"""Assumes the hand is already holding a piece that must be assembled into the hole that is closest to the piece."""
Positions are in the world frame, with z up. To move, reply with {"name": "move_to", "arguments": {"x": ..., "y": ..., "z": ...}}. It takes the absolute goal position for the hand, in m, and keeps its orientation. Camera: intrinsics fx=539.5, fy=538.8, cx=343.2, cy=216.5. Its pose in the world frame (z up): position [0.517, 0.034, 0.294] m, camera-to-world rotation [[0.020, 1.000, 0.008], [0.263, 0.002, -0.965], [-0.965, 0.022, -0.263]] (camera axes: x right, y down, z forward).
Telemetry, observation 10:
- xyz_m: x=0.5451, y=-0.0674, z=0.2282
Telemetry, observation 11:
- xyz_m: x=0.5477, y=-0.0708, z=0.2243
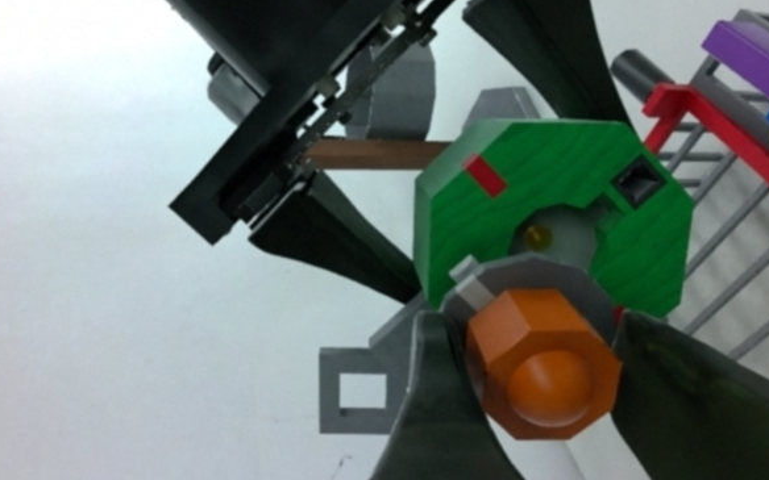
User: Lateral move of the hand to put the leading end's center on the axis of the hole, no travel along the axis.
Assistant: {"name": "move_to", "arguments": {"x": 0.5362, "y": -0.0644, "z": 0.2103}}

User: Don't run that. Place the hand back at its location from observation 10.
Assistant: {"name": "move_to", "arguments": {"x": 0.5451, "y": -0.0674, "z": 0.2282}}
